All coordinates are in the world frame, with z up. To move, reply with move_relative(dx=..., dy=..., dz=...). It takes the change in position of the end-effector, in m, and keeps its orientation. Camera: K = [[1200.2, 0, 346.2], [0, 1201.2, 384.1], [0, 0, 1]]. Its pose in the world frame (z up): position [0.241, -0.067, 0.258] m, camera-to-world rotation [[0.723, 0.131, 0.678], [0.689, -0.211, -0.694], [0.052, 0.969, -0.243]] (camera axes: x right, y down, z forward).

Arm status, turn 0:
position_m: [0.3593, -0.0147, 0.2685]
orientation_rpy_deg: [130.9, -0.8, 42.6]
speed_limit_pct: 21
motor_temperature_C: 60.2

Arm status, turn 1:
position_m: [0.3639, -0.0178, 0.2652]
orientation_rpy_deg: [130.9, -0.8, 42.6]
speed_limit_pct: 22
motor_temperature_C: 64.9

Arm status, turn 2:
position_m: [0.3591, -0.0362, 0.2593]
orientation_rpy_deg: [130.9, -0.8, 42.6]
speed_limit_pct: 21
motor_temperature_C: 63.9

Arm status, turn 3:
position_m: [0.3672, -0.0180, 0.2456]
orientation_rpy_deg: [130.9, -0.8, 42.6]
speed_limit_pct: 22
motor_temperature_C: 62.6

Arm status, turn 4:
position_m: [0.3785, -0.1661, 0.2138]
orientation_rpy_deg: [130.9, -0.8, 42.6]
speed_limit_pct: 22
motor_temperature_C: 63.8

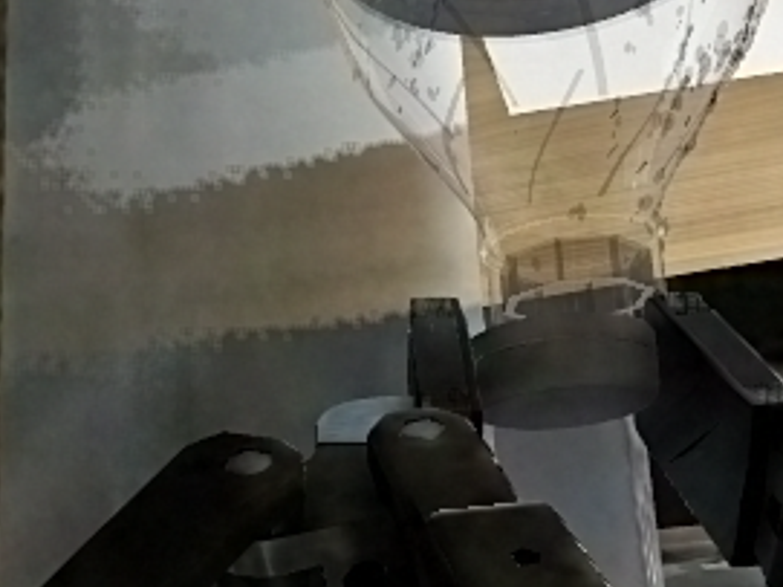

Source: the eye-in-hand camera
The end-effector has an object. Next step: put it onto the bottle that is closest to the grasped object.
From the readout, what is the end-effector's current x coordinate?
0.3785
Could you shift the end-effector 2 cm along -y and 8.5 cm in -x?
move_relative(dx=-0.0850, dy=-0.0200, dz=0.0000)
